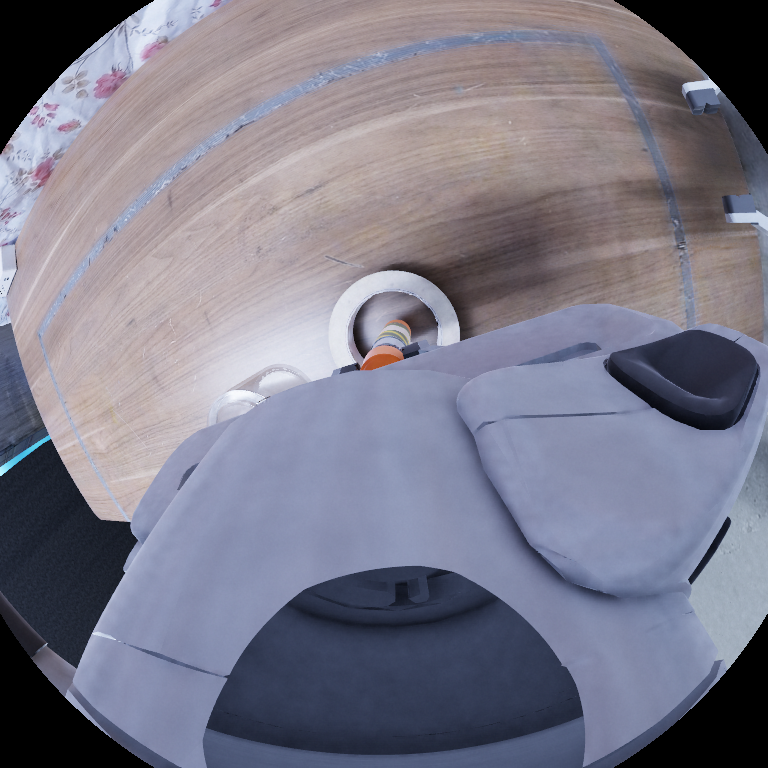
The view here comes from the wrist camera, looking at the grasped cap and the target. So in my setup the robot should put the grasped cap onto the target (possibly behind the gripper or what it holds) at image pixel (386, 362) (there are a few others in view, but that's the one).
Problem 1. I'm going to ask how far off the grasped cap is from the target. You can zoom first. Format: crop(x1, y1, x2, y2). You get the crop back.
crop(340, 320, 440, 420)
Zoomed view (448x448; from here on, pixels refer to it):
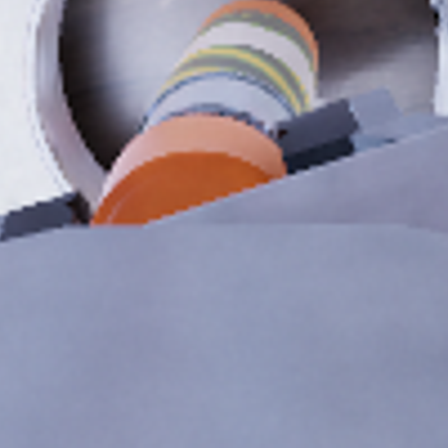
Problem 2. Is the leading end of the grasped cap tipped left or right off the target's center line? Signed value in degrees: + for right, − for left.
-3
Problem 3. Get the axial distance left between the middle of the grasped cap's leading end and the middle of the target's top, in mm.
10.4 mm
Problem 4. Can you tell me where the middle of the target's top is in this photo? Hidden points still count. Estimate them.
(209, 190)
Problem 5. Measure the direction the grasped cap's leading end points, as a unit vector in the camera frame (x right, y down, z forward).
[0.03, -0.30, 0.95]
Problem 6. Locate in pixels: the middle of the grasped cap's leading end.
(202, 213)
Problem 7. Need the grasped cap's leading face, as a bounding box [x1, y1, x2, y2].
[102, 113, 303, 308]
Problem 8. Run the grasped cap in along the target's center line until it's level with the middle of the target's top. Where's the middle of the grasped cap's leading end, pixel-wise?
(210, 191)
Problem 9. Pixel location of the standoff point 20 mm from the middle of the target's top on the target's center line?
(194, 234)
